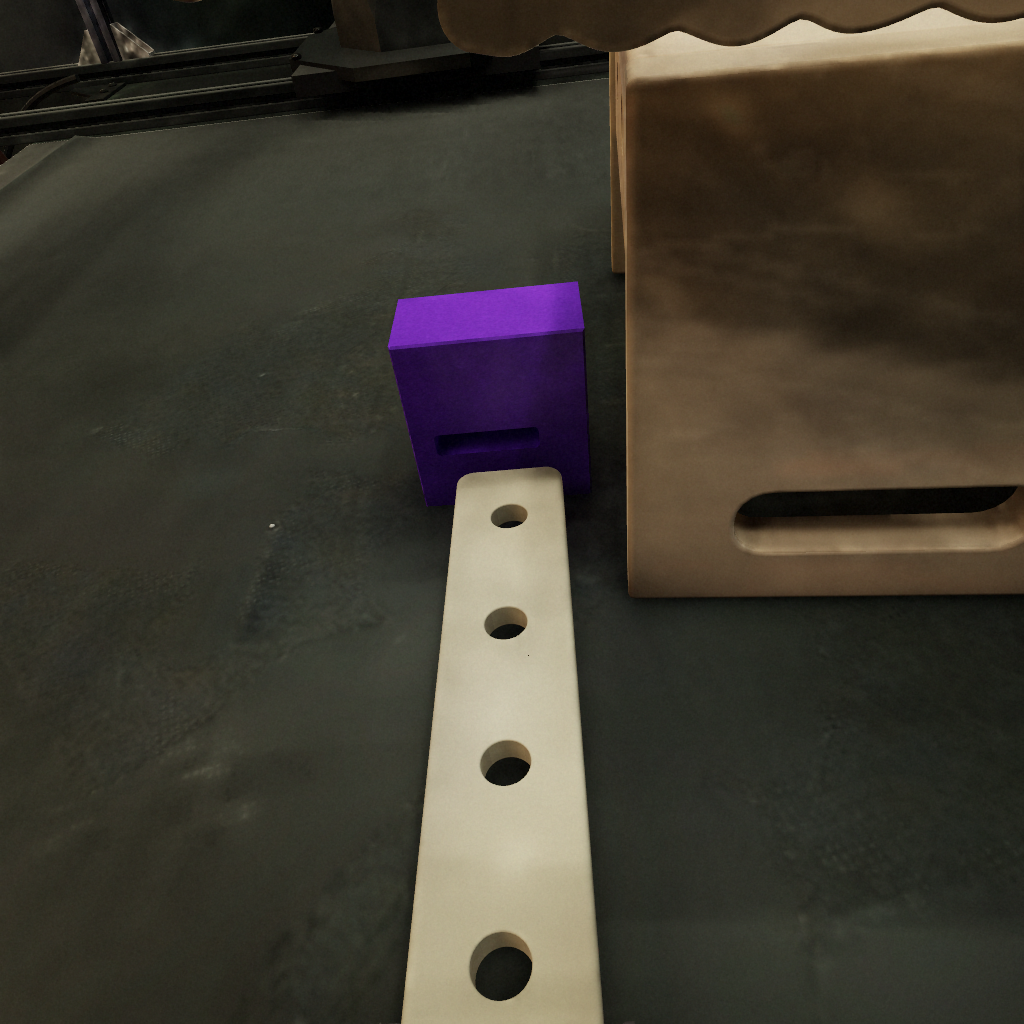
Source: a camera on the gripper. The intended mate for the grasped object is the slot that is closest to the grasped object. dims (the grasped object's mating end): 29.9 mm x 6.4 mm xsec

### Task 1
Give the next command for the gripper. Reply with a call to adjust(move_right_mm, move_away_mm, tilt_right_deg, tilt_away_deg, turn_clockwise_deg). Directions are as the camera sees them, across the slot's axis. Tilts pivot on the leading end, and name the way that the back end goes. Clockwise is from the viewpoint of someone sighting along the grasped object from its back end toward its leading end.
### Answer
adjust(-6.6, -3.4, 1, 3, 1)
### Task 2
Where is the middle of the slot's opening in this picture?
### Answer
[487, 441]
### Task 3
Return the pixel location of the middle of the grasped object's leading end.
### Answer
[509, 476]
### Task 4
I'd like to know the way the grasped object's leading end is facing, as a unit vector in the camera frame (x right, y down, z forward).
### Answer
[0.01, -0.64, 0.77]
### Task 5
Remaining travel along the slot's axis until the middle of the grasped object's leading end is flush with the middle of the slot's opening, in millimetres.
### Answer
11.9 mm
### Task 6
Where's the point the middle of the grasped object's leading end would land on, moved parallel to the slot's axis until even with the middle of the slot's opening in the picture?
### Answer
[508, 451]
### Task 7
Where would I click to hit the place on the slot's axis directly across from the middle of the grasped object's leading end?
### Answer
[486, 466]
